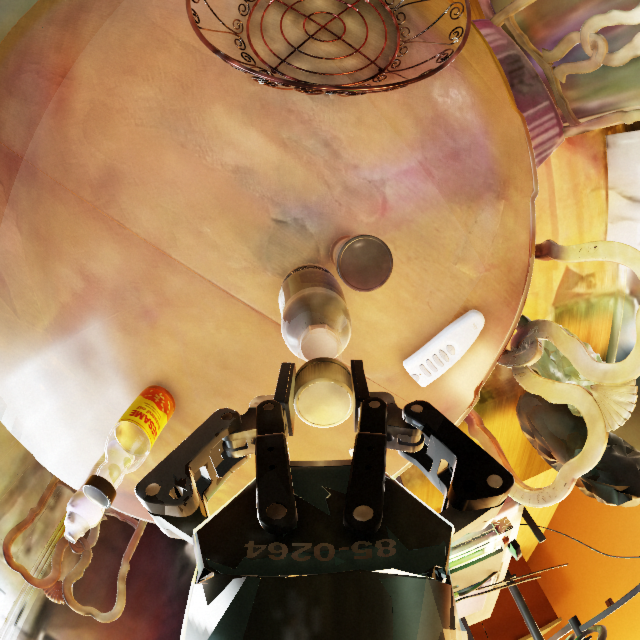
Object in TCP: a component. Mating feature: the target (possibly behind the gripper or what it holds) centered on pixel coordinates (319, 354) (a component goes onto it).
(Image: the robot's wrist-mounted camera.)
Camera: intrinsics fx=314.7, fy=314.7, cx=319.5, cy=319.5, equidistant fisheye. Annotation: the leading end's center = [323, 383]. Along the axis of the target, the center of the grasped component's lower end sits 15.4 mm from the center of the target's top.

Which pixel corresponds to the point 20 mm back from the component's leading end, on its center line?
[324, 404]

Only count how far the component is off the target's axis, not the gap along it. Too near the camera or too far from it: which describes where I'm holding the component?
Too far from it.

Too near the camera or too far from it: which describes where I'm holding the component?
Too far from it.

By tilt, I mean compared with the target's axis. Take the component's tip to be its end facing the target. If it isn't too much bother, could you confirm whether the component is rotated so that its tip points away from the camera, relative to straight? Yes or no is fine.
No

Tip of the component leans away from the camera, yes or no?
No

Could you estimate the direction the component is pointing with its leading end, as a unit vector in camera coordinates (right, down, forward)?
[-0.01, -0.36, 0.93]

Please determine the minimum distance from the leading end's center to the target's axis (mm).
11 mm
